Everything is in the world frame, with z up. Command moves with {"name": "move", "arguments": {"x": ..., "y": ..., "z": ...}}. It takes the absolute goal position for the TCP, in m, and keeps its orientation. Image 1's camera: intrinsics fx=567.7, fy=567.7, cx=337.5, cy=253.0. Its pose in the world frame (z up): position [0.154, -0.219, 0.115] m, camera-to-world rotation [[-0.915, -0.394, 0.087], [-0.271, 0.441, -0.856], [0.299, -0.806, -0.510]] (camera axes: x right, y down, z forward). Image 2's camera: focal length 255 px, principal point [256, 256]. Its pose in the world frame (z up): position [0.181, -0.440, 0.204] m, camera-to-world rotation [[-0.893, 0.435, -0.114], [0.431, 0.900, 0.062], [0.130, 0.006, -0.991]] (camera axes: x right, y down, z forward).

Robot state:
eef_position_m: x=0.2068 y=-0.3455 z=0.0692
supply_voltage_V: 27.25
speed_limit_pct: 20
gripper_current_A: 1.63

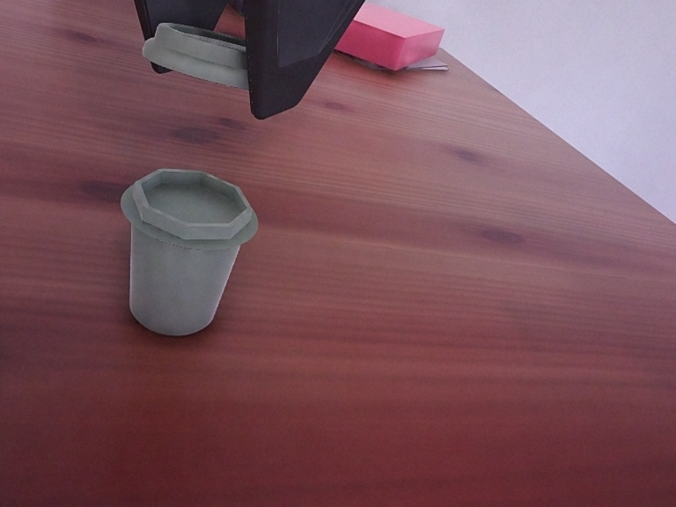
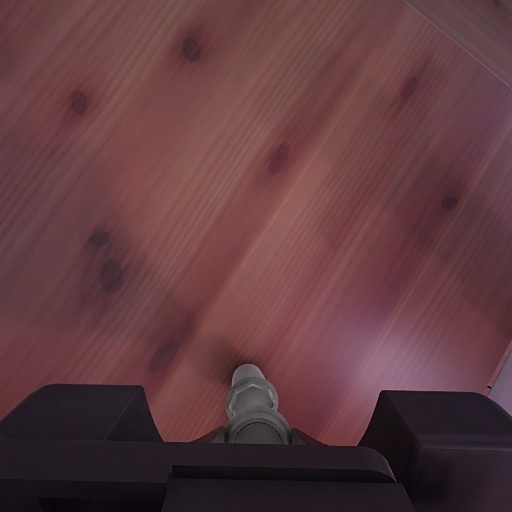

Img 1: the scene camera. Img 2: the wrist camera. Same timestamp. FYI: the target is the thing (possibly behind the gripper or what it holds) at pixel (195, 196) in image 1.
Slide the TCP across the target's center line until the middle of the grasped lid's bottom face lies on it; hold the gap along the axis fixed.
{"name": "move", "arguments": {"x": 0.2065, "y": -0.3432, "z": 0.0692}}
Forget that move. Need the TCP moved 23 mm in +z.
{"name": "move", "arguments": {"x": 0.2068, "y": -0.3455, "z": 0.0922}}
